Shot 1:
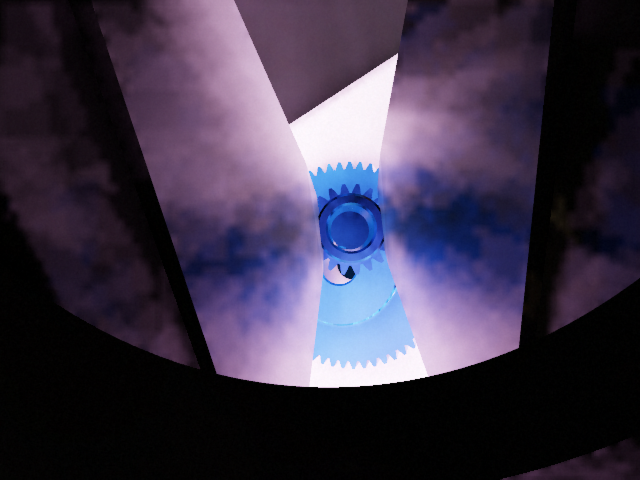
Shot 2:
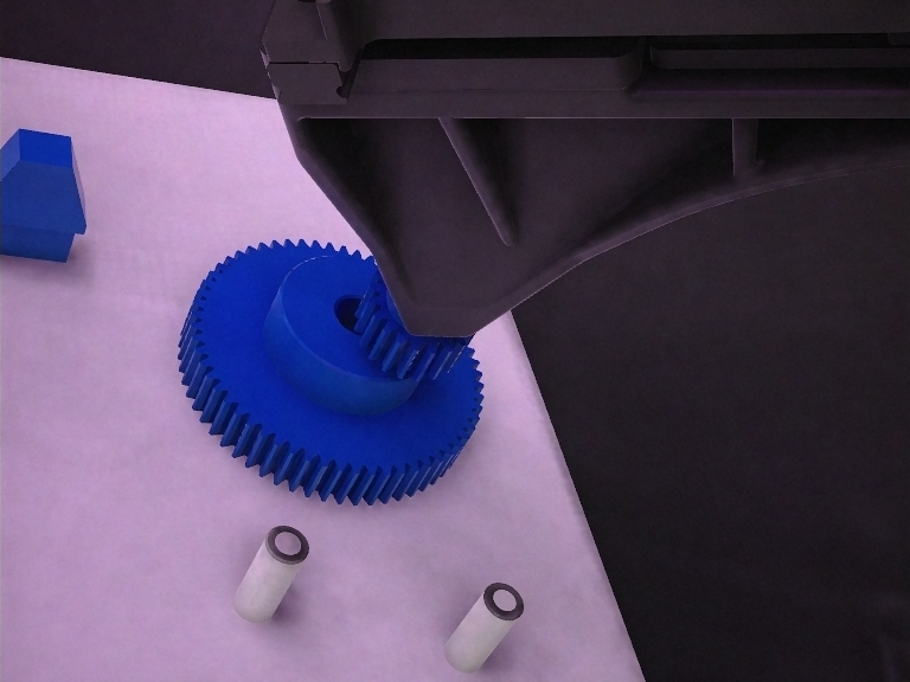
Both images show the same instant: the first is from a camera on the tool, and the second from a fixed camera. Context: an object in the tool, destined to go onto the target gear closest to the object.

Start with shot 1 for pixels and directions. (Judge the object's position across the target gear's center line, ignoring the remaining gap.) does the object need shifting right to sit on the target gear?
no
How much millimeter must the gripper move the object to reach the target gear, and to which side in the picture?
4 mm to the left
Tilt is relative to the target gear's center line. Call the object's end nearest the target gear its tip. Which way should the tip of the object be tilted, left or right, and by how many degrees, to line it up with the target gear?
Right, 12 degrees
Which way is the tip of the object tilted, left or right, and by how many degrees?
Left, 12 degrees
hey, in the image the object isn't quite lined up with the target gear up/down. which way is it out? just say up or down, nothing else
up
